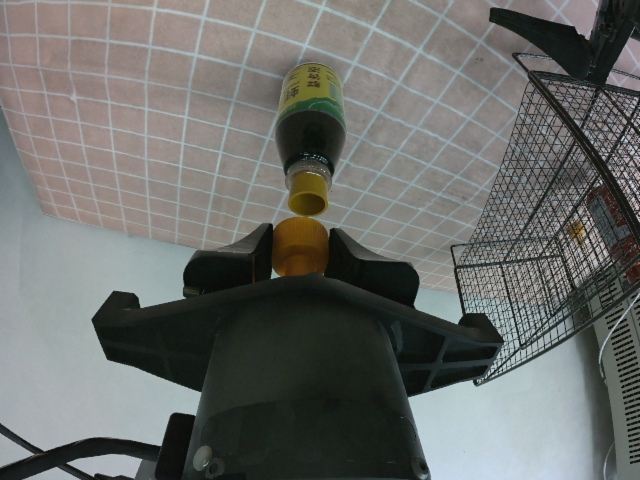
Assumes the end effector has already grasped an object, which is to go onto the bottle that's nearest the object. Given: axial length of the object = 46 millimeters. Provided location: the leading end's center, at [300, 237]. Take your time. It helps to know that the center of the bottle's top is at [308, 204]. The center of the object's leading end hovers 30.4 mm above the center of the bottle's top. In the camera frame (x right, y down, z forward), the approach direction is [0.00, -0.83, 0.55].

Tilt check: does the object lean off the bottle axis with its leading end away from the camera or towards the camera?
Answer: away
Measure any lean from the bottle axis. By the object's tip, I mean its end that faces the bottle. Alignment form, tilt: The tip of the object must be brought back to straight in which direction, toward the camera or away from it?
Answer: The tip must be brought back 13° toward the camera.
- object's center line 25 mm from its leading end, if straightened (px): [298, 278]
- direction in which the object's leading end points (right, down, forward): [-0.03, -0.69, 0.72]
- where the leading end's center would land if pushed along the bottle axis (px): [302, 196]
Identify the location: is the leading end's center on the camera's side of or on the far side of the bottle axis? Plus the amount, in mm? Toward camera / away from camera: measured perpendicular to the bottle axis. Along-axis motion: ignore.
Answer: camera's side, 8 mm
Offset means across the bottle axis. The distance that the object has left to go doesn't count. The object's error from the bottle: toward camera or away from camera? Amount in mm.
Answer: Toward camera, 8 mm.
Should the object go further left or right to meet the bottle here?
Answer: right
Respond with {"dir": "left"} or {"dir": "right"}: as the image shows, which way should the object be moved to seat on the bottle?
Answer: {"dir": "right"}
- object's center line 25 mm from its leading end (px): [299, 272]
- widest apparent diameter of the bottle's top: 40 px
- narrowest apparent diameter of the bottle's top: 26 px
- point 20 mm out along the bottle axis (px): [307, 230]
